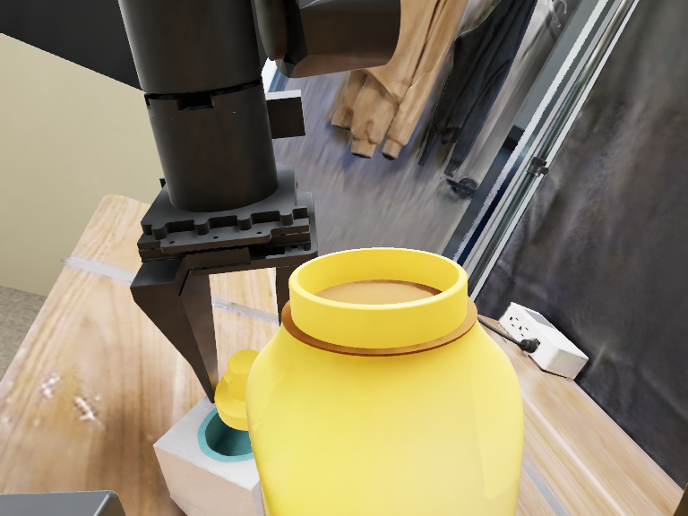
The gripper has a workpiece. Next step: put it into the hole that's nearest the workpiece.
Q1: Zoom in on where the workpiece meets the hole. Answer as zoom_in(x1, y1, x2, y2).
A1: zoom_in(180, 320, 350, 490)
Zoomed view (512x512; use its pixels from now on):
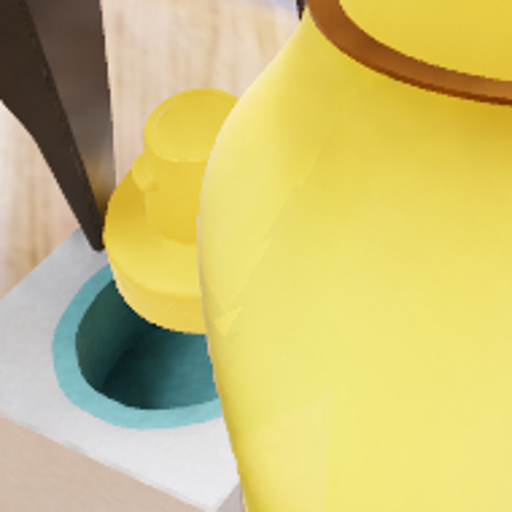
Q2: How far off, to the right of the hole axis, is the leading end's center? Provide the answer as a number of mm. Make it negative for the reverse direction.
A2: 9.6
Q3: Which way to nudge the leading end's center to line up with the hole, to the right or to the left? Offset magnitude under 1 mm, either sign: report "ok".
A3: Left
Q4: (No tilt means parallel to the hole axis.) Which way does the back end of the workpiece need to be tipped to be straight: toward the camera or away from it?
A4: The back end needs to be tipped away from the camera.
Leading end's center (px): (224, 241)
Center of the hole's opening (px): (187, 320)
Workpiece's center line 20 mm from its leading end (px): (205, 165)
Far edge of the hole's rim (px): (172, 247)
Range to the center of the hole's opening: 31.2 cm
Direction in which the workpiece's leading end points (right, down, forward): [0.07, 0.83, 0.56]
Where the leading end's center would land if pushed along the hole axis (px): (240, 315)
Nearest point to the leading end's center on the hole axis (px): (170, 246)
